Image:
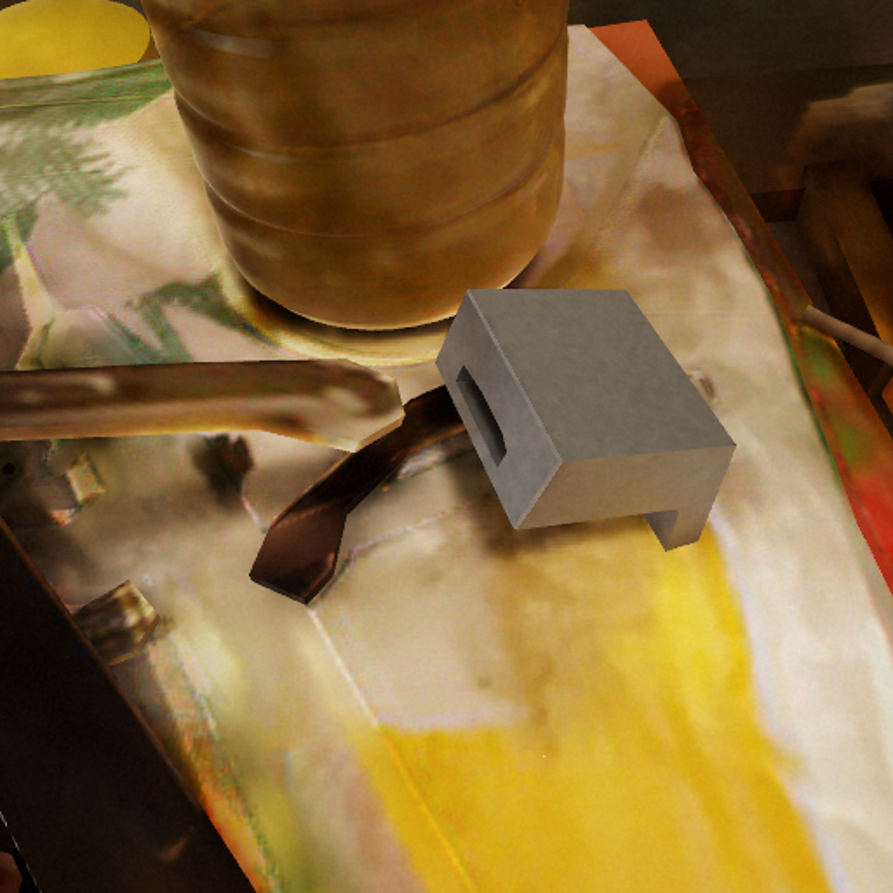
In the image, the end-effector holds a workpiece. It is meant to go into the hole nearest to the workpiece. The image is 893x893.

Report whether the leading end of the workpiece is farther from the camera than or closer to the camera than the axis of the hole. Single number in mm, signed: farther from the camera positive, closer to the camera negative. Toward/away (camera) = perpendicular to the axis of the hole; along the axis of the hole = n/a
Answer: 0

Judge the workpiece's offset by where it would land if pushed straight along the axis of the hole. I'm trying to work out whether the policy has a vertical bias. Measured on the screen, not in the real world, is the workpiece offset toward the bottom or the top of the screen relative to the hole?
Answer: Top

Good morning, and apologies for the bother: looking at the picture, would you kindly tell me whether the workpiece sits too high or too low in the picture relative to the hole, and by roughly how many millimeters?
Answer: Too high, by 3 mm
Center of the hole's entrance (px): [481, 412]
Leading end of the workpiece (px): [401, 399]
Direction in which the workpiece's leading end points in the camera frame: [0.91, -0.06, 0.41]
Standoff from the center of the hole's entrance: 14 mm
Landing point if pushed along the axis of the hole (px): [479, 395]
